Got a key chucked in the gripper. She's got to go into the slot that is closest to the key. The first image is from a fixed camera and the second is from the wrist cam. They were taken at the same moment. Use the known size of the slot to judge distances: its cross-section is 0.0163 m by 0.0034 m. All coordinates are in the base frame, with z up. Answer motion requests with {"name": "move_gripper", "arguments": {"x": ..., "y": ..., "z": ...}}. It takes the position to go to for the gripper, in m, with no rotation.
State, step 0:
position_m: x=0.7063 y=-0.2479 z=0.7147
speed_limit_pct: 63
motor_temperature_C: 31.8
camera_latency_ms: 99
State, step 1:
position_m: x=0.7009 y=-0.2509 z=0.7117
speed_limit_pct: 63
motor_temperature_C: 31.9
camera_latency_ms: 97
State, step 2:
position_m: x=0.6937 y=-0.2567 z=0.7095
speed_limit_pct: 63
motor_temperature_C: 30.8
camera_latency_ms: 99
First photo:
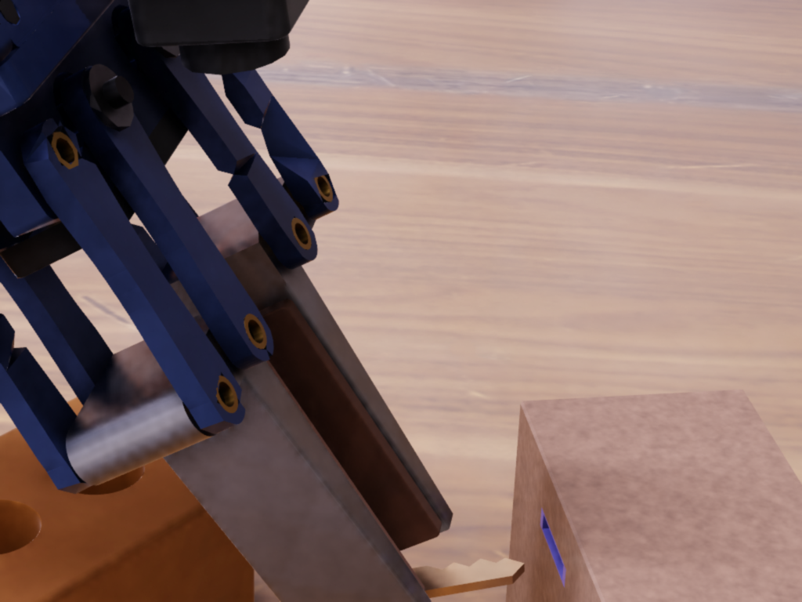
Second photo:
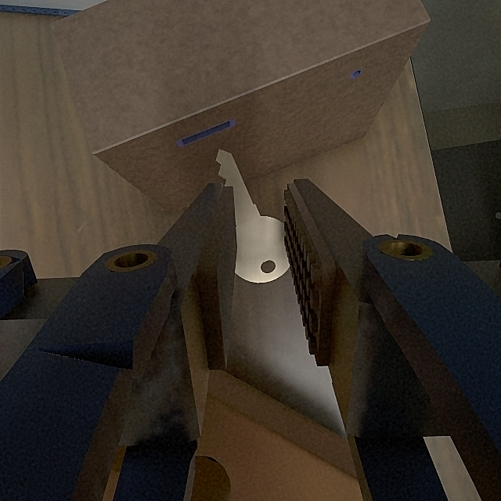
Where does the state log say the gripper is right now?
x=0.6937 y=-0.2567 z=0.7095
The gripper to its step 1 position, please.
{"name": "move_gripper", "arguments": {"x": 0.7009, "y": -0.2509, "z": 0.7117}}
